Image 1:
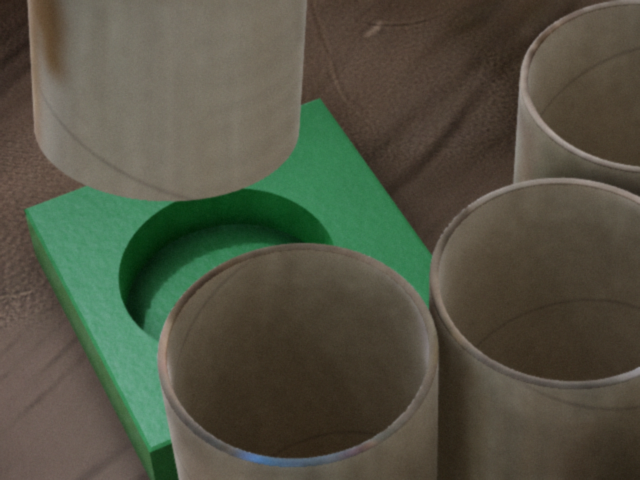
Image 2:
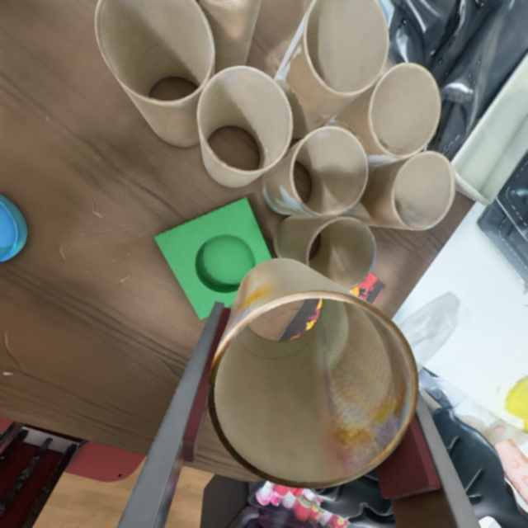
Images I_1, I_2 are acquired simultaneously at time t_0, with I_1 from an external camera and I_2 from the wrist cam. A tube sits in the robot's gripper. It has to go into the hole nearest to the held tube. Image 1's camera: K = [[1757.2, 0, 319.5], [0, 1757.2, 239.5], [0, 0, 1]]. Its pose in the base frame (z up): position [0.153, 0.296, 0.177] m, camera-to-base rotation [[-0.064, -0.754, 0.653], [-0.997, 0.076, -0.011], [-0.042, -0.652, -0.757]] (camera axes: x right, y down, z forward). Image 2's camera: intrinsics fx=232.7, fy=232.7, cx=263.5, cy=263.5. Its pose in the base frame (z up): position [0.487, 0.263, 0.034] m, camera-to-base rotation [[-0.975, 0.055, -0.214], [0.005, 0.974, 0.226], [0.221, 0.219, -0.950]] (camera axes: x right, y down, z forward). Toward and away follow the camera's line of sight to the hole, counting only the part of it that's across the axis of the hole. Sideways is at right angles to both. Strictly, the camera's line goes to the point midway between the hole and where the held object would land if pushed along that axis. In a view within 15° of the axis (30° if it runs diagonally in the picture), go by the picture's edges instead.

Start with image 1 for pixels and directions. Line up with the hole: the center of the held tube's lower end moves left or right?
Right

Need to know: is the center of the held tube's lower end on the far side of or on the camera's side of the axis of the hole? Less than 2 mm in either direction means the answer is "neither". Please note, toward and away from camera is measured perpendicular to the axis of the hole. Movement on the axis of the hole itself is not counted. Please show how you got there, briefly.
Image 1: leading end at [167, 122], hole at [228, 269]
Image 2: leading end at [280, 301], hole at [226, 264]
Let g be the gap along the axis, d the offset away from image 1's camera, and s the offset to the right in image 1
s ≈ -10.1 mm
In image 1 it looks 35.5 mm out along the axis: 0.64 g + 0.76 d + 0.01 s = 35.5
In image 2 it looks 28.7 mm across the axis (right is positive): -0.99 d + 0.15 s = 28.7
Solving: g = 91.9 mm, d = -30.5 mm
So: Camera's side

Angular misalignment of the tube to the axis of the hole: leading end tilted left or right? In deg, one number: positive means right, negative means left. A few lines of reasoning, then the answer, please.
Leading end at [167, 122]
30 mm back along its center line: [168, 10]
If it were straight, that would be at [152, 26]
The difference has a component of 17.0 px right
At about 4.55 px/mm, that's 17.0 / 4.55 = 3.7 mm
Its rear end leans asin(3.7 / 30) = 7° that way, so its leading end points left
So: -7

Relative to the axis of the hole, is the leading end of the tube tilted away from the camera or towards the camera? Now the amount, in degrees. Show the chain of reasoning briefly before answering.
If it were straight, the tube would be seen about 45° from end-on
It's seen about 56° from end-on
Its rear end leans 56 - 45 = 11° away from the camera, so its leading end points towards the camera
So: 11° towards
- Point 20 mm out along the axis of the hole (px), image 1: [222, 222]
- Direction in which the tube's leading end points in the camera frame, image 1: [-0.06, 0.79, 0.61]
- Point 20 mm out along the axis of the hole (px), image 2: [227, 269]
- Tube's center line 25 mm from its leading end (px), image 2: [285, 313]
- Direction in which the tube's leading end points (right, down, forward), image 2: [-0.03, -0.12, 0.99]
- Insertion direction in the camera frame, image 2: [-0.22, -0.22, 0.95]
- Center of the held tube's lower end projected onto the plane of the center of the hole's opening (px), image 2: [256, 269]
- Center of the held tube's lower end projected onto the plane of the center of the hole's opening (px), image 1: [203, 359]
